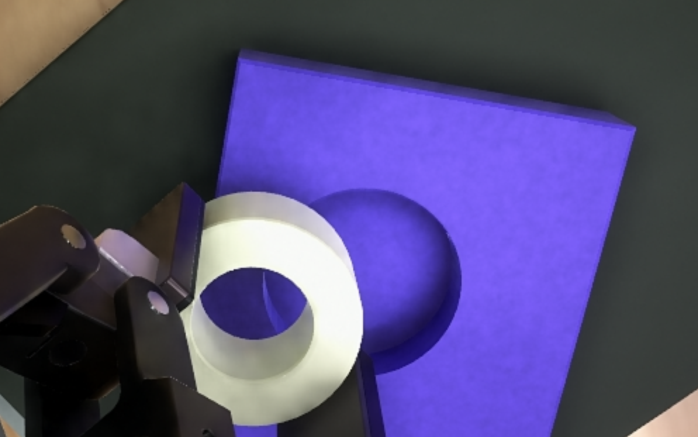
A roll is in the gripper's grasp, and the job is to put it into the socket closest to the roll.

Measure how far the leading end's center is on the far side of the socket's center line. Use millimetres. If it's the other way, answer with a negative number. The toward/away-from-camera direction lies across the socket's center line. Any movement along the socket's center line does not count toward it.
-6.8

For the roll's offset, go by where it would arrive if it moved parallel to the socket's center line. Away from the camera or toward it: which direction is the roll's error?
Toward the camera.

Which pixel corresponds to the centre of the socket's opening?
(362, 284)

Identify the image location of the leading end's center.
(253, 288)

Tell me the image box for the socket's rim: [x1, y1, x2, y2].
[263, 188, 461, 376]

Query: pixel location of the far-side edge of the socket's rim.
(368, 376)

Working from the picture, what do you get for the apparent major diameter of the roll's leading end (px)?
202

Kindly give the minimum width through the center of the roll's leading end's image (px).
190

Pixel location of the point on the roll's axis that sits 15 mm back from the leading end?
(252, 316)

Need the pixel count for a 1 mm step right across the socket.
4.3

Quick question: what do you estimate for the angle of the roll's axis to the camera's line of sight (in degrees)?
22

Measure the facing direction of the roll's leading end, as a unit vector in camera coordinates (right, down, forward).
[0.01, -0.25, 0.97]

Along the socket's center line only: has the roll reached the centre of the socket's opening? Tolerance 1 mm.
No

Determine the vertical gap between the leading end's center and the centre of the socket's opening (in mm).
14.0

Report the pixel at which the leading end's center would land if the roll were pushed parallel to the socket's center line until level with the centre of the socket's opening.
(255, 265)

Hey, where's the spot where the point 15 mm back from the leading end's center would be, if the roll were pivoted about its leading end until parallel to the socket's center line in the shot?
(251, 316)
